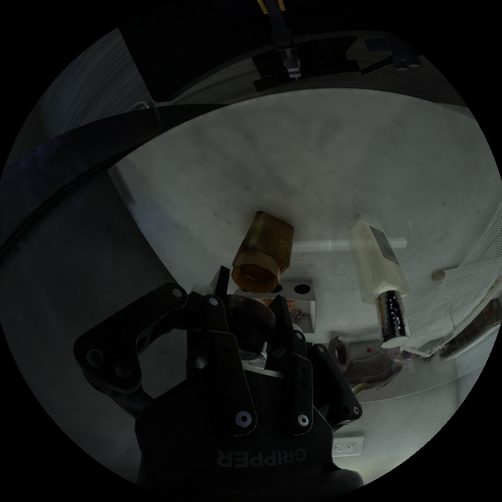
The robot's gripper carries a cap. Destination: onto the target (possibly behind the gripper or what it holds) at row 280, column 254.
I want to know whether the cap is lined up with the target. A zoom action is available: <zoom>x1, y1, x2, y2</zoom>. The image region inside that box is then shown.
<zoom>190, 250, 310, 370</zoom>
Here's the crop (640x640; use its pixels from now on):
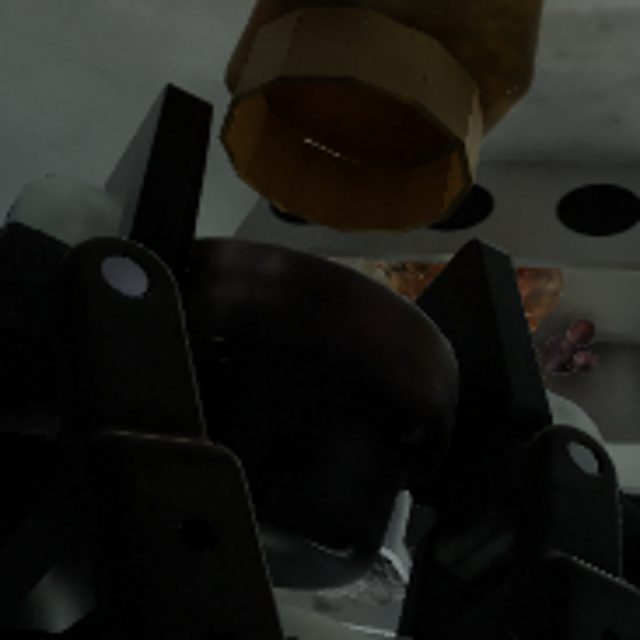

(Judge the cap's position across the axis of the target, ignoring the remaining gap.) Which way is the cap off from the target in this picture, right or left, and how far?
Left, 1.0 mm

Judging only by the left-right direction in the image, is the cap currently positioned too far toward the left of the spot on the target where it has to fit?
Yes

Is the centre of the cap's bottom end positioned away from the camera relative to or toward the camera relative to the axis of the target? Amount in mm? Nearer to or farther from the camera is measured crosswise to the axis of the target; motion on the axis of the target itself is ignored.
Away, 0.2 mm

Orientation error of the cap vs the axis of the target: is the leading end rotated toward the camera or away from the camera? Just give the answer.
Away

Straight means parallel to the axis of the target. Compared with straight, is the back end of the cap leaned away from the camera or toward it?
Toward the camera
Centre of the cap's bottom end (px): [288, 333]
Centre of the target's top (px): [344, 162]
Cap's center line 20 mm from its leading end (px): [248, 465]
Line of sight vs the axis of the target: 54.2°
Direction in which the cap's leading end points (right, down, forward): [0.22, -0.61, 0.76]
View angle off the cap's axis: 59.9°
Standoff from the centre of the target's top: 29.5 mm
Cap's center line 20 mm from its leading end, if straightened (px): [248, 470]
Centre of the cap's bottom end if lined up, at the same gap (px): [296, 334]
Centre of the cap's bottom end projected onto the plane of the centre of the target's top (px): [337, 161]
